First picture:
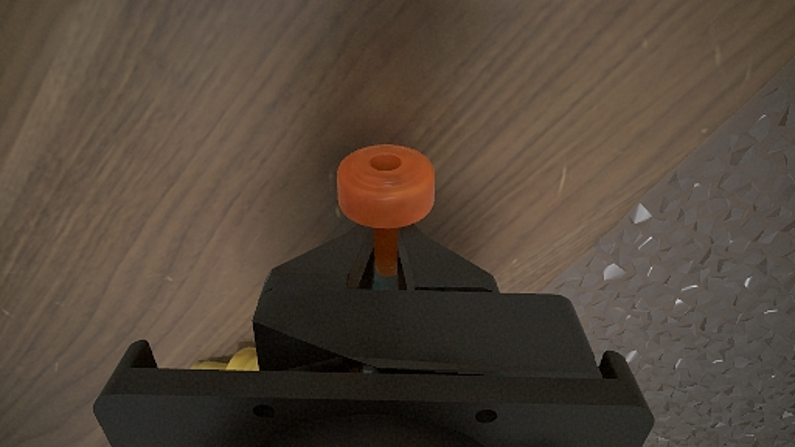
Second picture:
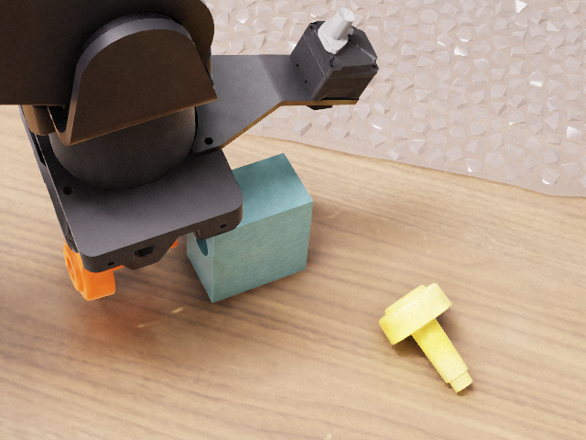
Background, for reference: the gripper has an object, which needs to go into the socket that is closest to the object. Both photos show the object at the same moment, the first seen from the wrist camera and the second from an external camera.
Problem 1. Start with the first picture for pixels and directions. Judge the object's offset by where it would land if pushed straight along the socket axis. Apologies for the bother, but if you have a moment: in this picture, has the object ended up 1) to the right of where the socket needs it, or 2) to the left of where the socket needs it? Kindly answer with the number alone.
1
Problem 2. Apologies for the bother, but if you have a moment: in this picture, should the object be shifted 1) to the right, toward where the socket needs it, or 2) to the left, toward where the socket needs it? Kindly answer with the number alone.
2
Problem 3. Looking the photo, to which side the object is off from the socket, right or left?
Right
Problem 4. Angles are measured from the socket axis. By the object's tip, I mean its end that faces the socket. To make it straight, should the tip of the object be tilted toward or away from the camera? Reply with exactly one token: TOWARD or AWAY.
TOWARD
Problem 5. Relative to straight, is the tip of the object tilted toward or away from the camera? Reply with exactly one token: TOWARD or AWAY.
AWAY
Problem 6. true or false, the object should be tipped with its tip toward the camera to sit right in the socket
true
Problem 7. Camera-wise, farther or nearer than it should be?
Farther
